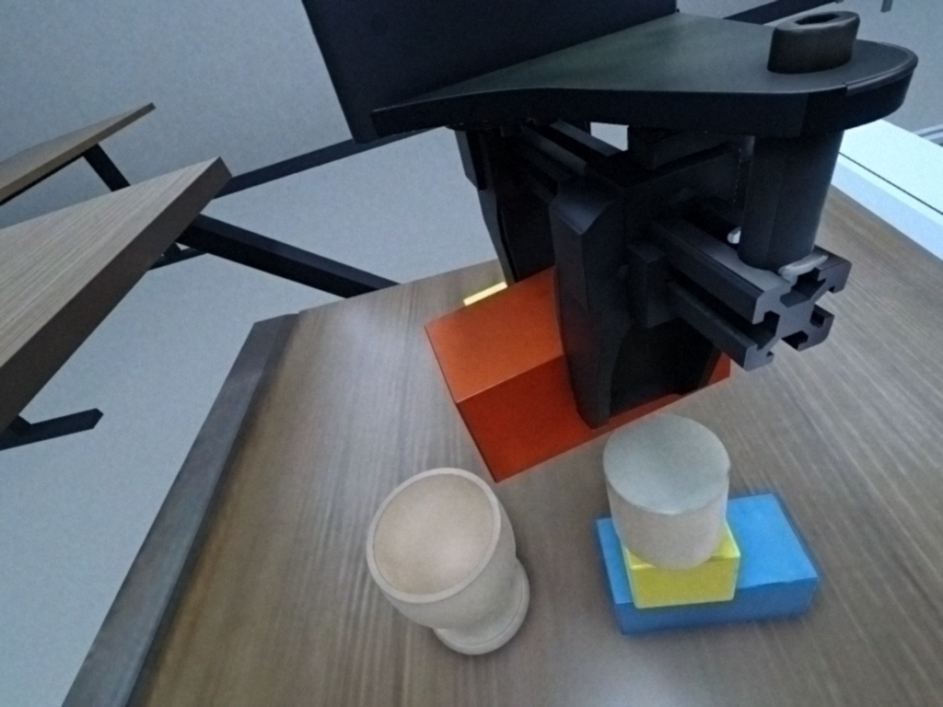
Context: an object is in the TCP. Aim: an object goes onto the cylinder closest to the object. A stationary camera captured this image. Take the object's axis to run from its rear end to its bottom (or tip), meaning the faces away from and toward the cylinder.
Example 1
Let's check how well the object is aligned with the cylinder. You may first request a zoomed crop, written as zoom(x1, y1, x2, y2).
zoom(330, 110, 830, 610)
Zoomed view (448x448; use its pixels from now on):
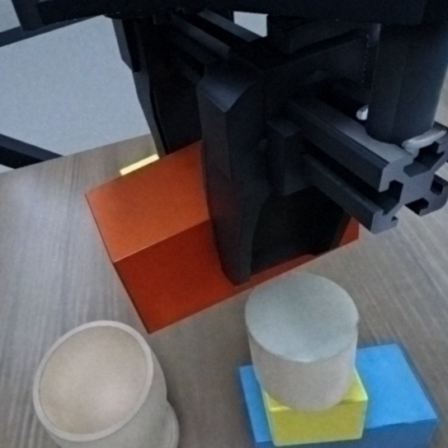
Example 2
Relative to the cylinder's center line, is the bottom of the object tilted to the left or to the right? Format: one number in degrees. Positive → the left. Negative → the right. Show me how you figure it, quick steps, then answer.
Bottom at (229, 250)
10 mm back along its center line: (223, 226)
If it were straight, that would be at (224, 226)
The difference has a component of 1.0 px to the left
At about 3.79 px/mm, that's 1.0 / 3.79 = 0.3 mm
Its rear end leans asin(0.3 / 10) = 2° that way, so its bottom points to the right
So: -2
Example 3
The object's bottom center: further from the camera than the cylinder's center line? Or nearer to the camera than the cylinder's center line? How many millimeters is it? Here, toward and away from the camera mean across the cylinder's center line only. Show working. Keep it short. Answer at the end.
Bottom at (229, 250), cylinder at (298, 312)
Gap along the axis ≈ 16.5 mm
Pushed straight on, it lands at (235, 286)
Its miss has a component of 29.7 px further from the camera
Scale that way ≈ 2.81 px/mm
Offset = 29.7 / 2.81 = 10.6 mm
So: Further, 10.6 mm
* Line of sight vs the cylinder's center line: 34°
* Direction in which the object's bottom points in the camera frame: [0.30, 0.71, 0.64]
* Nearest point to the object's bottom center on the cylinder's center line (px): (297, 275)
